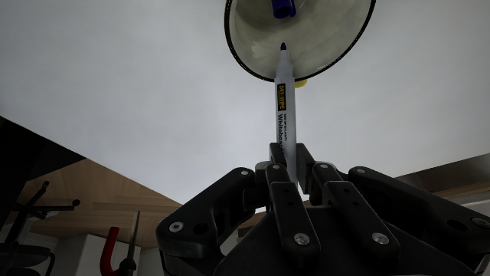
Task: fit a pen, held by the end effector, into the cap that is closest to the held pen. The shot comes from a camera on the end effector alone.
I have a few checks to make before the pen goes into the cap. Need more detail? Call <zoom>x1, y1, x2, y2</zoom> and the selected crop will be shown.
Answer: <zoom>230, 0, 330, 100</zoom>
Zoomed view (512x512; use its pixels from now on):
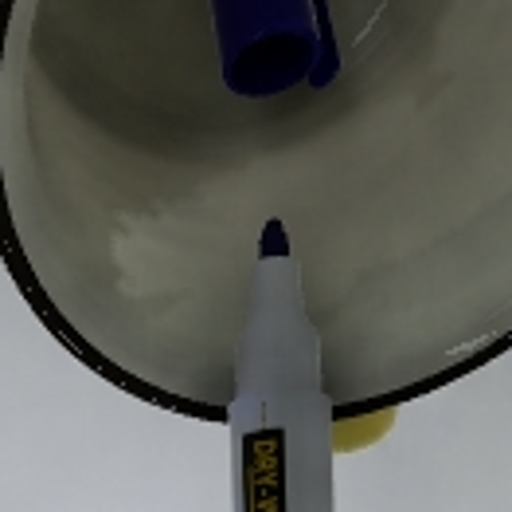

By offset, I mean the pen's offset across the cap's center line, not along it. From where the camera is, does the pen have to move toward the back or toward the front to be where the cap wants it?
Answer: back

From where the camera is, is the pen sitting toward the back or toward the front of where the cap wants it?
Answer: front

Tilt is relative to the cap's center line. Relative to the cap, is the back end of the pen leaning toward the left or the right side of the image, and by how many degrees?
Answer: Toward the left side, 8.4 degrees

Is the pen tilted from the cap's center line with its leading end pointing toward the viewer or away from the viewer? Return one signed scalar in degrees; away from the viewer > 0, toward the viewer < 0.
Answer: -2.7

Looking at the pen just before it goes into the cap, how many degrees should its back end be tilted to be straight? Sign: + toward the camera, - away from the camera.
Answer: +2.7°

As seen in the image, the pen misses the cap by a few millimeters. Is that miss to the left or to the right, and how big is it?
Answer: To the left, 4.2 mm

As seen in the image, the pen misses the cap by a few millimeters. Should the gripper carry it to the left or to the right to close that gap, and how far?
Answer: To the right, 4.2 mm
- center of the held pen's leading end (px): [273, 218]
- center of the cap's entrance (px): [272, 63]
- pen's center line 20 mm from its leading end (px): [277, 348]
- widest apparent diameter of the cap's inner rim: 88 px
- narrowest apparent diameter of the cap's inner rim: 53 px
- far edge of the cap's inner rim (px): [276, 89]
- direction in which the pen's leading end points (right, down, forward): [-0.02, -1.00, 0.06]
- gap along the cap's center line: 26.9 mm
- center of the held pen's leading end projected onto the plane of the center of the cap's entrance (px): [242, 57]
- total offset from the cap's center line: 5.7 mm
